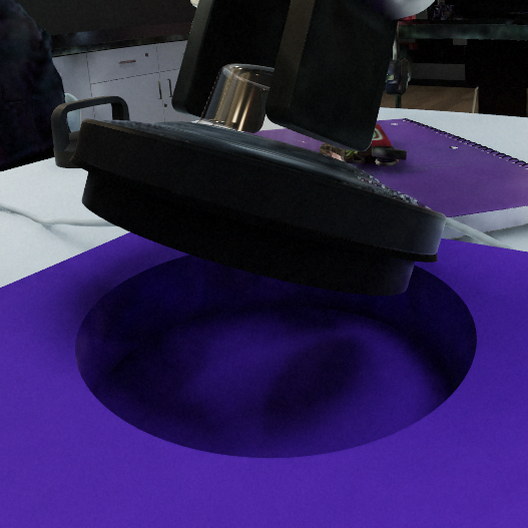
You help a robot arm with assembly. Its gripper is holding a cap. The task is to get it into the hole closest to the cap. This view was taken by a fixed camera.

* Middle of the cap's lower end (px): (245, 238)
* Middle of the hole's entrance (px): (275, 316)
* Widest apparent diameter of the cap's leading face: 336 px
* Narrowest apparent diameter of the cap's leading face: 48 px
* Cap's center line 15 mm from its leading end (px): (264, 168)
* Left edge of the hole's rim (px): (83, 319)
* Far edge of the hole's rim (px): (269, 242)
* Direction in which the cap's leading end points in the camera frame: [-0.25, 0.97, 0.08]
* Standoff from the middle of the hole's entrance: 14.6 mm
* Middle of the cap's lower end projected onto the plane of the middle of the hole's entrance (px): (248, 300)

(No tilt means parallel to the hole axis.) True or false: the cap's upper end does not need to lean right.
true

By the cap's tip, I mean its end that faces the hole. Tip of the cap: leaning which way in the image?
Left

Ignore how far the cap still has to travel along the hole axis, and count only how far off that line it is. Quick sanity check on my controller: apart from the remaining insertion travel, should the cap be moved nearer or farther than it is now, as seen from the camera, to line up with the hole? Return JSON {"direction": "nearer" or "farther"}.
{"direction": "nearer"}

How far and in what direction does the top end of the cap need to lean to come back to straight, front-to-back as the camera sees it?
13.9° toward the camera

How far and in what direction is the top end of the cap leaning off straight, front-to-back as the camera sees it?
13.9° away from the camera
